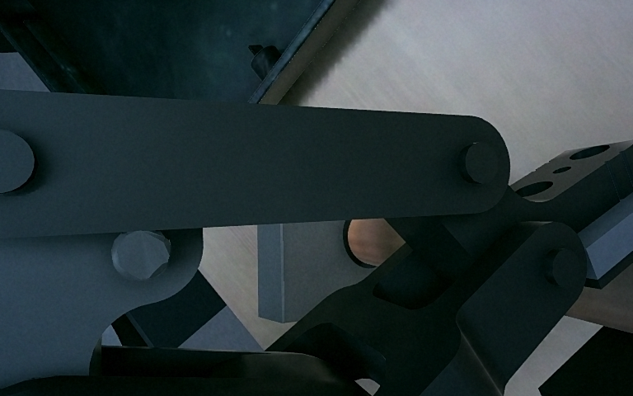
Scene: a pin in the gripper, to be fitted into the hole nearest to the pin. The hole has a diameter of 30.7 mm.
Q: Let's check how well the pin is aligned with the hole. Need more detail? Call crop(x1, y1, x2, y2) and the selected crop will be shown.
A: crop(290, 170, 420, 300)
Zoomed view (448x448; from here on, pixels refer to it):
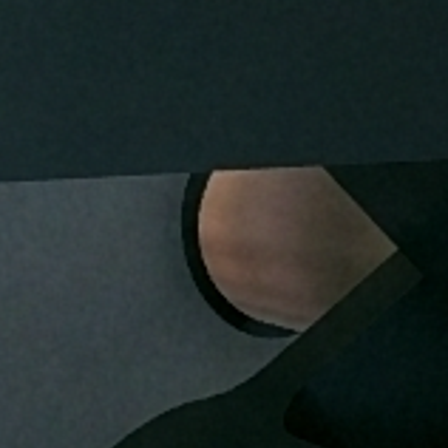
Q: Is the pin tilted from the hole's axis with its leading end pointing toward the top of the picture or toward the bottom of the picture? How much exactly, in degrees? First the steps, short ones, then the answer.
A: Leading end at [282, 224]
20 mm back along its center line: [357, 233]
If it were straight, that would be at [383, 214]
The difference has a component of 16.0 px toward the bottom of the picture
At about 8.08 px/mm, that's 16.0 / 8.08 = 2.0 mm
Its back end leans asin(2.0 / 20) = 6° that way, so its leading end points toward the top of the picture
Answer: Up, 6°
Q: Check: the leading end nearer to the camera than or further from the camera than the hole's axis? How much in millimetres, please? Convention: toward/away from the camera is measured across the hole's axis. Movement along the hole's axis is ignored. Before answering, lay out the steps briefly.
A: Leading end at [282, 224], hole at [270, 228]
Gap along the axis ≈ 4.7 mm
Pushed straight in, it lands at [261, 226]
Its miss has a component of 9.2 px nearer to the camera
Scale that way ≈ 5.62 px/mm
Offset = 9.2 / 5.62 = 1.6 mm
Answer: Nearer, 1.6 mm
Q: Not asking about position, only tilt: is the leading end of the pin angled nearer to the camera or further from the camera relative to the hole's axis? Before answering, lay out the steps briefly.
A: If it were straight, the pin would be seen about 39° from end-on
It's seen about 28° from end-on
Its back end leans 39 - 28 = 11° nearer to the camera, so its leading end points further from the camera
Answer: Further
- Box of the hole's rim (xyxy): [181, 119, 353, 338]
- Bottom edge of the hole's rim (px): [283, 338]
